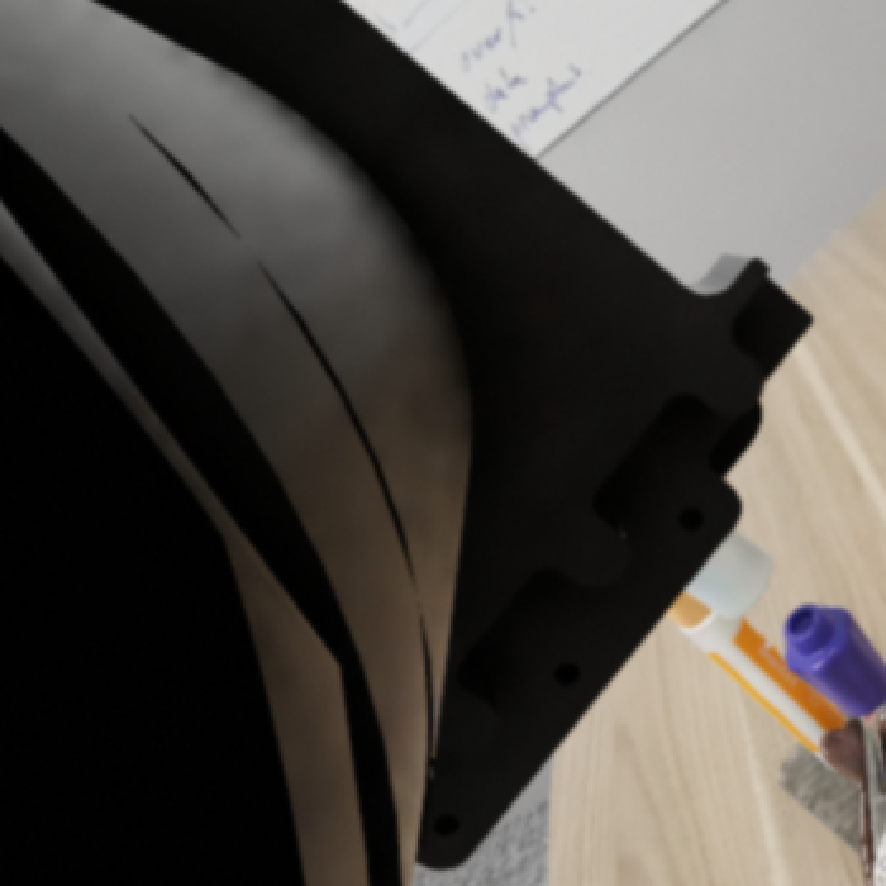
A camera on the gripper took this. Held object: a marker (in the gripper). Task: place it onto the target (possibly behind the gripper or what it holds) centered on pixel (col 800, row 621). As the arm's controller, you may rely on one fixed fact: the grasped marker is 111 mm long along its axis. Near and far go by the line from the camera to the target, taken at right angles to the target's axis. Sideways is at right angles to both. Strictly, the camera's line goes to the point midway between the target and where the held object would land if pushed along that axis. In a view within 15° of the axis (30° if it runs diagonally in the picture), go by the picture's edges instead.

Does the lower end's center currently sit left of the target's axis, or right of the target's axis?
left

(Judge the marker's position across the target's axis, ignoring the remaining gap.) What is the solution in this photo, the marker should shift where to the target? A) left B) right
B

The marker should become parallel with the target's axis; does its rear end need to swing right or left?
right
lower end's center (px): [747, 584]
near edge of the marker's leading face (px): [760, 600]
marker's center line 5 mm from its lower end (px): [730, 573]
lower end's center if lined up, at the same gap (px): [758, 577]
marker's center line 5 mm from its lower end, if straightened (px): [733, 571]
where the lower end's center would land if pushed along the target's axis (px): [789, 628]
